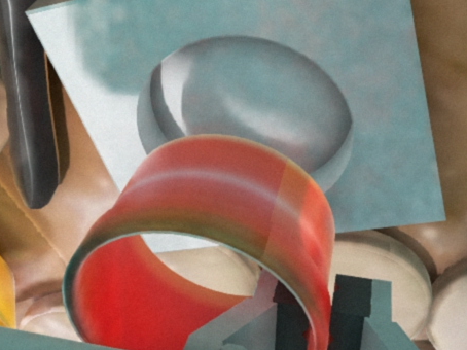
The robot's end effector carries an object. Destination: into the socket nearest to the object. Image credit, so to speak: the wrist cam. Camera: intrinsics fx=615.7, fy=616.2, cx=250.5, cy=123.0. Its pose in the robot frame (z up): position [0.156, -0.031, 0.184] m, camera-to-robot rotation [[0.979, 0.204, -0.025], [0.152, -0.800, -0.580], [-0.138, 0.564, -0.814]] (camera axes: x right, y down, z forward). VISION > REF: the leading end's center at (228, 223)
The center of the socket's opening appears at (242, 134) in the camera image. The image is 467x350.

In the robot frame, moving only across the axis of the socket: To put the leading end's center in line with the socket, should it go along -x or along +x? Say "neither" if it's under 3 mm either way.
neither
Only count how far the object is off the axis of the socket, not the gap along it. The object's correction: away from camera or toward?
Toward the camera.
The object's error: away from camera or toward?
Away from the camera.
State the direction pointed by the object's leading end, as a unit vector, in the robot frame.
[0.08, -0.02, -1.00]
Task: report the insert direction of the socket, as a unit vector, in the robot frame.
[0.00, 0.00, -1.00]
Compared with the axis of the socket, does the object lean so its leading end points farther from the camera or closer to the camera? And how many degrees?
Farther, 1°
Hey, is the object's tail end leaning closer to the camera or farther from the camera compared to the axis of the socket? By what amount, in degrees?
Closer, 1°
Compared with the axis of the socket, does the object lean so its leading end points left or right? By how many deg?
Right, 5°
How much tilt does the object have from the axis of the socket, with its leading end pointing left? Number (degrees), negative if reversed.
-5
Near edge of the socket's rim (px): (266, 38)
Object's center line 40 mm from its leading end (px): (190, 327)
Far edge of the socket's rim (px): (224, 211)
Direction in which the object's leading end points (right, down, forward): [0.21, -0.53, 0.82]
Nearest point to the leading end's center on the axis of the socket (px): (232, 176)
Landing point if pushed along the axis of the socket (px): (239, 179)
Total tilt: 5°
